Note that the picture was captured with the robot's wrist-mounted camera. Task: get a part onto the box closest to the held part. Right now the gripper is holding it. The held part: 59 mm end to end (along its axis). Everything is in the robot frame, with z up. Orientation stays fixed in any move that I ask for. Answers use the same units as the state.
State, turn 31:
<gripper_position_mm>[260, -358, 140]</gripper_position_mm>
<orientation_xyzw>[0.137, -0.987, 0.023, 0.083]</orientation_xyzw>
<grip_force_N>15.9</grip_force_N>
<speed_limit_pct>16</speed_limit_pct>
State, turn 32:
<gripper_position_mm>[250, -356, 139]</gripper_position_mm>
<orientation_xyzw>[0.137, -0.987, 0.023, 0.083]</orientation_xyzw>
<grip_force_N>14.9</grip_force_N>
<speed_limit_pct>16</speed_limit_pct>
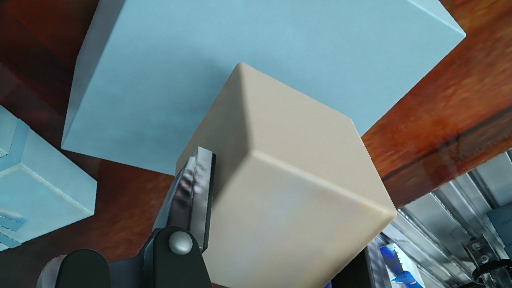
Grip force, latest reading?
14.9 N
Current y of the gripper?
-356 mm
